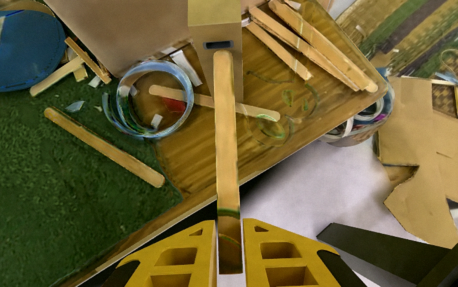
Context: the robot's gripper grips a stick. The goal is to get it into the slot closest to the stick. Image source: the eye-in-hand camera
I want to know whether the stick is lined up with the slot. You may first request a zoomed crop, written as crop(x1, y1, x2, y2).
crop(180, 10, 280, 110)
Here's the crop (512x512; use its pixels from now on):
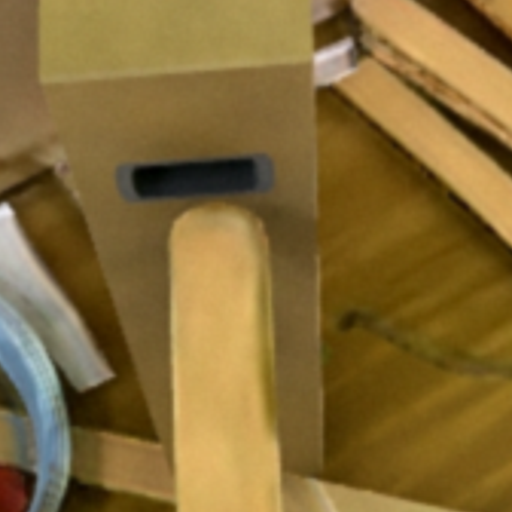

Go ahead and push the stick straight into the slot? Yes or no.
No. Twist the stick 7° anticlockwise, as seen from its back end. Shift the stick 2.1 mm to the left. Then push it straight in.

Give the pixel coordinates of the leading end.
[217, 205]

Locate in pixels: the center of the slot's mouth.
[195, 178]

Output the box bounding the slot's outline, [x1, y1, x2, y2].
[128, 157, 259, 198]

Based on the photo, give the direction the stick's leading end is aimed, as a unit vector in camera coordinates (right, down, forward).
[-0.04, -0.97, 0.23]

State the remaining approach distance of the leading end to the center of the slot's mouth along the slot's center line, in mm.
3.5 mm

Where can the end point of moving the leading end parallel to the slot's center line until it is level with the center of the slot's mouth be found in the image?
[216, 174]

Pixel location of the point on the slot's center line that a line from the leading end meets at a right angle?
[196, 209]
